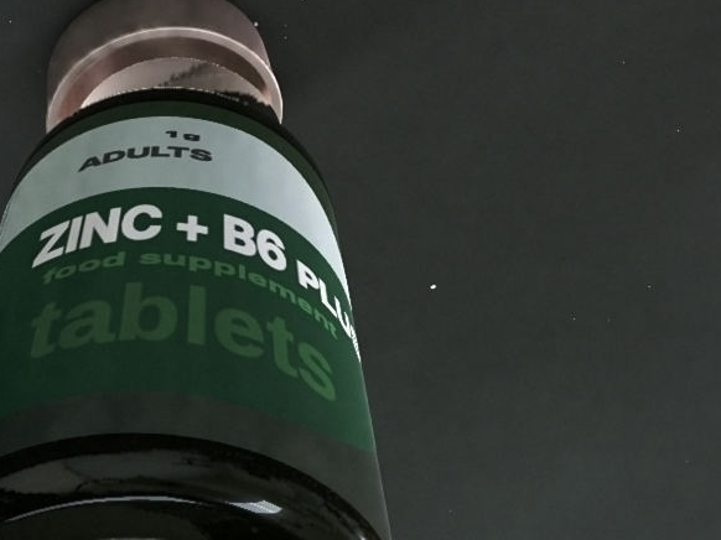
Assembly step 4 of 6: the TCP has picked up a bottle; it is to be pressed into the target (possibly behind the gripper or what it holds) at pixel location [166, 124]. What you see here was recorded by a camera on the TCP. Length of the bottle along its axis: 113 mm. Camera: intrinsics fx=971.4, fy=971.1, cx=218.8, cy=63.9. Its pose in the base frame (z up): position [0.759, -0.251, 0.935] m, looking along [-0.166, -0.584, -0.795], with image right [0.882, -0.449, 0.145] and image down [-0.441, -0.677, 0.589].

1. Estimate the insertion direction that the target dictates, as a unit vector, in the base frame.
[0.00, 0.00, -1.00]

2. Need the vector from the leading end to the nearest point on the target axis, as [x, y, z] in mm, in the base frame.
[-0.3, 3.1, 0.0]

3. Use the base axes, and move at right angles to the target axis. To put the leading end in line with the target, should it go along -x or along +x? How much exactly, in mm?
0.3 mm -x

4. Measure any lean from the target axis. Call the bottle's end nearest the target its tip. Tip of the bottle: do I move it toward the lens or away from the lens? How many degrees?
Toward the lens, 10°

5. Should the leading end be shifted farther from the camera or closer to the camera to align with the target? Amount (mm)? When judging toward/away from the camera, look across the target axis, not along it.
2.8 mm closer

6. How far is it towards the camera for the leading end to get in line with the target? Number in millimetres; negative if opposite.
2.8

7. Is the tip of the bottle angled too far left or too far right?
Too far right

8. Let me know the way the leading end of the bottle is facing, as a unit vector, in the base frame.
[0.05, -0.21, -0.98]
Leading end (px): [177, 152]
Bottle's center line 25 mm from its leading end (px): [172, 220]
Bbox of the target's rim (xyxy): [56, 35, 272, 203]
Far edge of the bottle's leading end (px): [189, 239]
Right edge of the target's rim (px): [273, 107]
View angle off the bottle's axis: 32°
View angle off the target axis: 40°
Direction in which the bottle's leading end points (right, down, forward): [0.00, -0.45, 0.89]
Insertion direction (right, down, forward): [-0.15, -0.59, 0.79]
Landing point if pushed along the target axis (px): [174, 133]
